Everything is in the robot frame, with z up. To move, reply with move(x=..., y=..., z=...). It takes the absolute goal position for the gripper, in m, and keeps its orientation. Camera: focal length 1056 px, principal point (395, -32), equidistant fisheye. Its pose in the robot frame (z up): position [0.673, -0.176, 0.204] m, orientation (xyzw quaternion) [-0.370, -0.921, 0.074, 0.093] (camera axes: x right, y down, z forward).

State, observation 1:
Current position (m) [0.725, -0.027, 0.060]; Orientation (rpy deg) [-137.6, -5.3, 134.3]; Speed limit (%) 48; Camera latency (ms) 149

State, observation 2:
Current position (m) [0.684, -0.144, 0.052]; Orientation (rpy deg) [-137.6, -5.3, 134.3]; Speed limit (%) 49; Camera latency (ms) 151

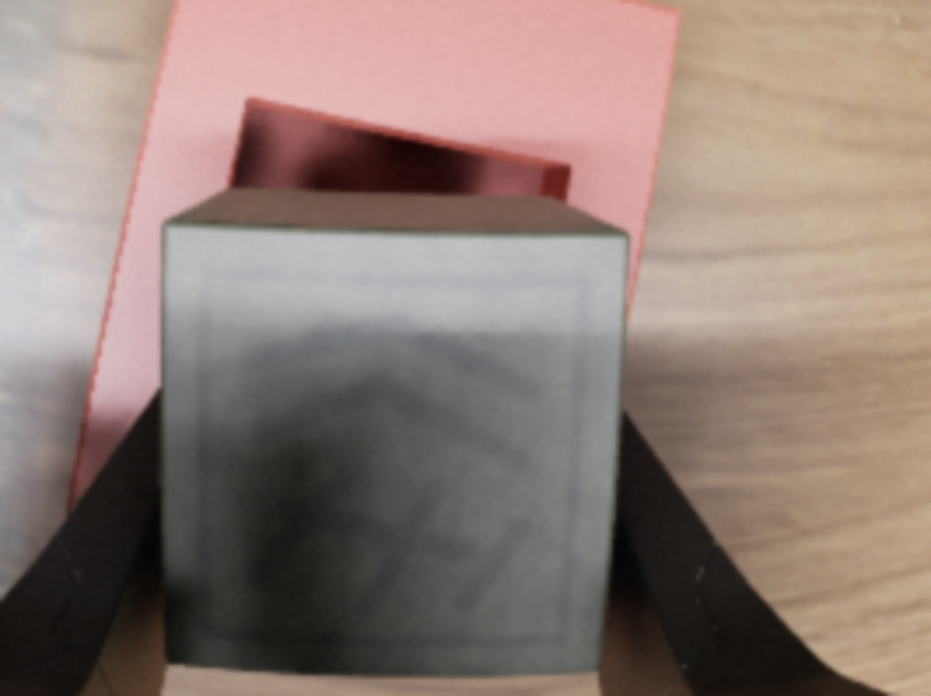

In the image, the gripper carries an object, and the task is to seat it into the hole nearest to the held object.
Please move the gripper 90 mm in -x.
move(x=0.594, y=-0.144, z=0.052)

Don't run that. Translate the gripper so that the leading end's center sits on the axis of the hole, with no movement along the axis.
move(x=0.679, y=-0.150, z=0.052)
